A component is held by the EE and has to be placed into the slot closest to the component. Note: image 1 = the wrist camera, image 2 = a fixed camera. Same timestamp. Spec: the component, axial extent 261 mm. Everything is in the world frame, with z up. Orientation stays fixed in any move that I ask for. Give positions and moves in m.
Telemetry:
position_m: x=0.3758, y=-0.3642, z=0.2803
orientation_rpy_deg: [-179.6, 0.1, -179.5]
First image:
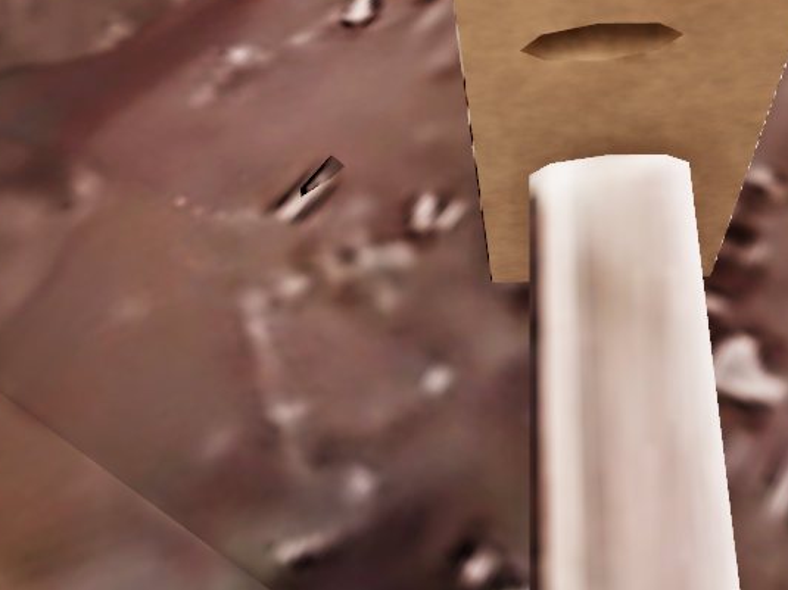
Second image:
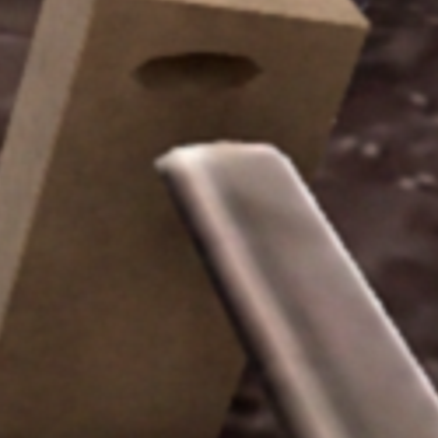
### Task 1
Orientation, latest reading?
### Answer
[-179.6, 0.1, -179.5]
